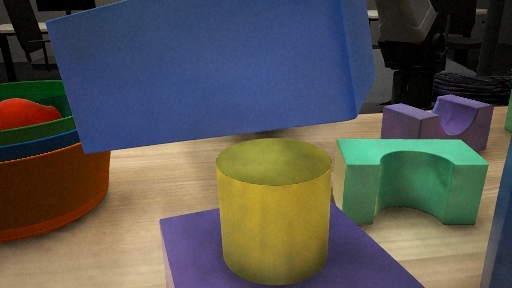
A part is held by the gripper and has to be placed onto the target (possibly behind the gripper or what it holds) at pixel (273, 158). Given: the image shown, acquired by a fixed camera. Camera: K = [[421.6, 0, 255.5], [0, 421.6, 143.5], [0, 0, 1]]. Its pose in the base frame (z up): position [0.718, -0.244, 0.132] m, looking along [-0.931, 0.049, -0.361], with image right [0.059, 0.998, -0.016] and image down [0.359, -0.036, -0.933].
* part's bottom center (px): (251, 109)
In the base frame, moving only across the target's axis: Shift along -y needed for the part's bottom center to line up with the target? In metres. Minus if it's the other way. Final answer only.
-0.007
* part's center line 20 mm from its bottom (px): (239, 48)
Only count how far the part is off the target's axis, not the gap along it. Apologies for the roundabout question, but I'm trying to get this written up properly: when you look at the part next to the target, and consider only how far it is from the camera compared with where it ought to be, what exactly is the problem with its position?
It's too far from the camera
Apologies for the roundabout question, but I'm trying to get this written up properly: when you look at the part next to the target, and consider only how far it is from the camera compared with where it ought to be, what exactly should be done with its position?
Move it closer to the camera
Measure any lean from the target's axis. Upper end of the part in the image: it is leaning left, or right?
left
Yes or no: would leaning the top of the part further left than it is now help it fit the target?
no
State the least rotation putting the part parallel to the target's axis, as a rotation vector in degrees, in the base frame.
[-10, 9, 0]
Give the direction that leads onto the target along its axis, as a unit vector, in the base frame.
[0.00, 0.00, -1.00]
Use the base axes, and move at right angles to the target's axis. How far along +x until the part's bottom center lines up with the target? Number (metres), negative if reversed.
+0.006
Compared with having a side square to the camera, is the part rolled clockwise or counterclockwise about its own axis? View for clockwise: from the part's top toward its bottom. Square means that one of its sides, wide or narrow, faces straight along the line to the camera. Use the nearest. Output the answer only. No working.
clockwise
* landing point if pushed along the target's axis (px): (252, 152)
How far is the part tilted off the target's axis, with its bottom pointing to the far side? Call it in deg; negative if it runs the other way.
-8
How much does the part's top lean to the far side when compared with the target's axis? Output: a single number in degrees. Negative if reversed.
+8
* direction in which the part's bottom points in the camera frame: [0.19, 0.96, 0.22]
